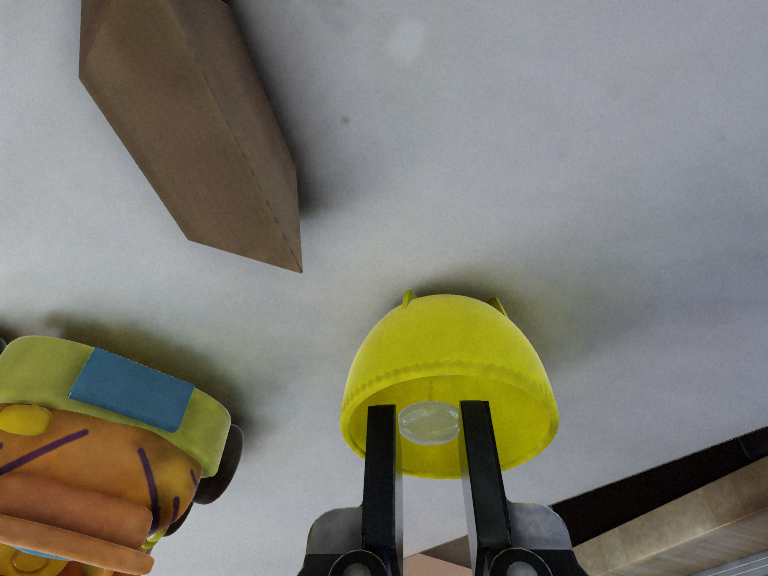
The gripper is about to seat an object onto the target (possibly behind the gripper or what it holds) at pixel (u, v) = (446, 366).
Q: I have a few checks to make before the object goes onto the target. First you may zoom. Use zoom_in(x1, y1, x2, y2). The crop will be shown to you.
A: zoom_in(370, 330, 520, 480)
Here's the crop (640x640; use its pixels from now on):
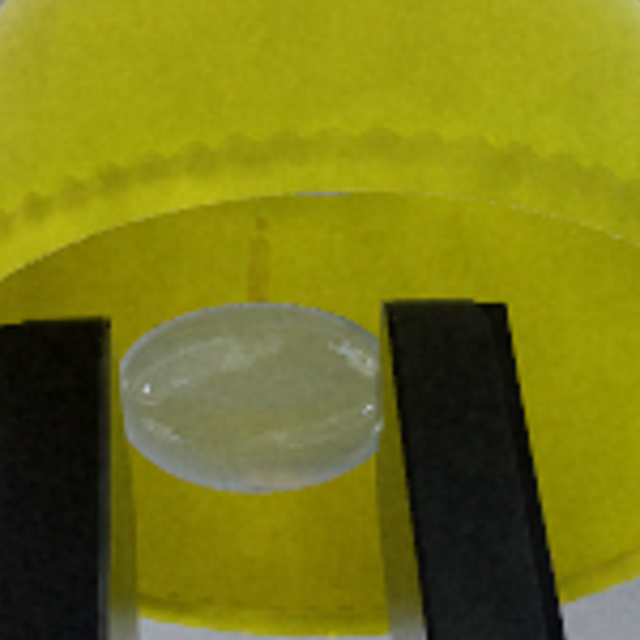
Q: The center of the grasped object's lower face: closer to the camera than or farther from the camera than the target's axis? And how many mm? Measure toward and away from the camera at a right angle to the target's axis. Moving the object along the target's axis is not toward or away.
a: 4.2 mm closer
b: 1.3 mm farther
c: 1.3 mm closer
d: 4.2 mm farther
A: a
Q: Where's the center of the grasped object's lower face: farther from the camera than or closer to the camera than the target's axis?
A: Closer
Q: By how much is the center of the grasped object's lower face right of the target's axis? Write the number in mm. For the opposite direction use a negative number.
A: -5.5
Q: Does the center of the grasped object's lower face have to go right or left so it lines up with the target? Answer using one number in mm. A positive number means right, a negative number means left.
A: 5.5
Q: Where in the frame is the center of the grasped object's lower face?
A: [257, 357]
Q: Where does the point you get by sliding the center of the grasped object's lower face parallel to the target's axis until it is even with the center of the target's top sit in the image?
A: [247, 123]
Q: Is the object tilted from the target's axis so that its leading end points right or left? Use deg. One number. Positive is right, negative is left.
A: 0
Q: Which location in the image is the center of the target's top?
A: [326, 154]
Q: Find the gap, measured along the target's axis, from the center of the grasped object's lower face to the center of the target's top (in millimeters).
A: 18.9 mm
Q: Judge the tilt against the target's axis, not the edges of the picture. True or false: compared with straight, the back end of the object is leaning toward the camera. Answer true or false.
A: false
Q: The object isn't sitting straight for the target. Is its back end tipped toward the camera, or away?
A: Away
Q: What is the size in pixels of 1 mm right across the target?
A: 13.9
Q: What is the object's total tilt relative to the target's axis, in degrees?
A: 6 degrees
